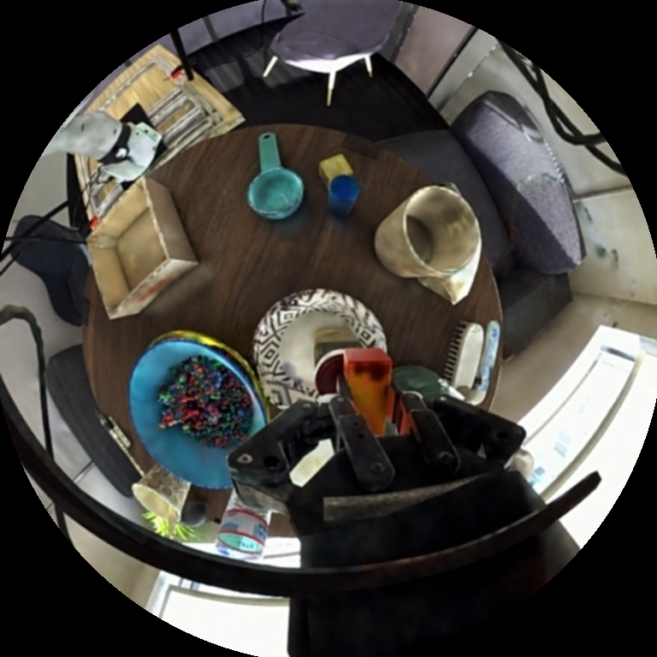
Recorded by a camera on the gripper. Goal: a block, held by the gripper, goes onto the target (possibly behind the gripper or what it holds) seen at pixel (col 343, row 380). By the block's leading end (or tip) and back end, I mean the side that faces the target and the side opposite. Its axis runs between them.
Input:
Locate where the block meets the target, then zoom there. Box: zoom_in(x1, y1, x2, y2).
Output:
zoom_in(280, 290, 440, 450)
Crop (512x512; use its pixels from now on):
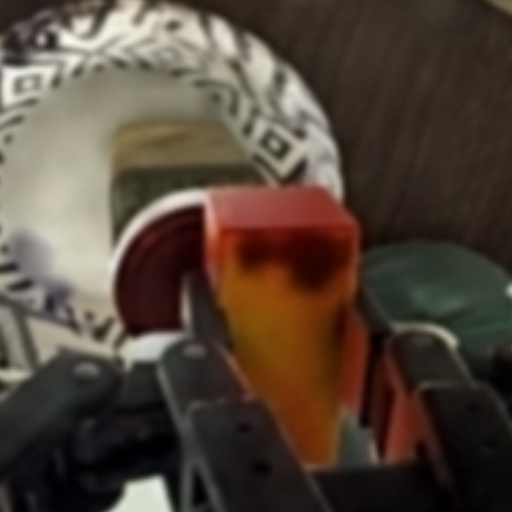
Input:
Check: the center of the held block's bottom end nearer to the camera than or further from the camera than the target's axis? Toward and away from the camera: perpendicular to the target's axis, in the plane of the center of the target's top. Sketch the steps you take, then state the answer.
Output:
Leading end at (261, 302), target at (204, 290)
Gap along the axis ≈ 1.3 mm
Pushed straight on, it lands at (260, 300)
Its miss has a component of 28.1 px further from the camera
Scale that way ≈ 3.68 px/mm
Offset = 28.1 / 3.68 = 7.6 mm
Final answer: further
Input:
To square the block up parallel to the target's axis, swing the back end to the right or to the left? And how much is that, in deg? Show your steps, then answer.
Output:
Leading end at (261, 302)
20 mm back along its center line: (276, 340)
If it were straight, that would be at (278, 340)
The difference has a component of 2.1 px to the left
At about 4.59 px/mm, that's 2.1 / 4.59 = 0.5 mm
Its back end leans asin(0.5 / 20) = 1° that way, so its leading end points to the right
Final answer: right, 1°
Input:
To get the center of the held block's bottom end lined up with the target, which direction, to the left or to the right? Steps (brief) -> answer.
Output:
Leading end at (261, 302), target at (204, 290)
Gap along the axis ≈ 1.3 mm
Pushed straight on, it lands at (260, 300)
Its miss has a component of 50.4 px to the right
Scale that way ≈ 4.13 px/mm
Offset = 50.4 / 4.13 = 12.2 mm
Final answer: left
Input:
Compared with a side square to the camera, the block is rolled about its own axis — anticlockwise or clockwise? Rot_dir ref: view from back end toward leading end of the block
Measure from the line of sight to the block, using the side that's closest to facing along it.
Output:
clockwise
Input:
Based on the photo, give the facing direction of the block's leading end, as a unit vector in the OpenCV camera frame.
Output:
[-0.02, -0.20, 0.98]
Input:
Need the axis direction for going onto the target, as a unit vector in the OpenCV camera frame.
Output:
[-0.05, -0.19, 0.98]
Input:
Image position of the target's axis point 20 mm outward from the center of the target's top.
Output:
(214, 327)
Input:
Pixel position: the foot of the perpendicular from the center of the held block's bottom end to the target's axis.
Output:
(204, 292)
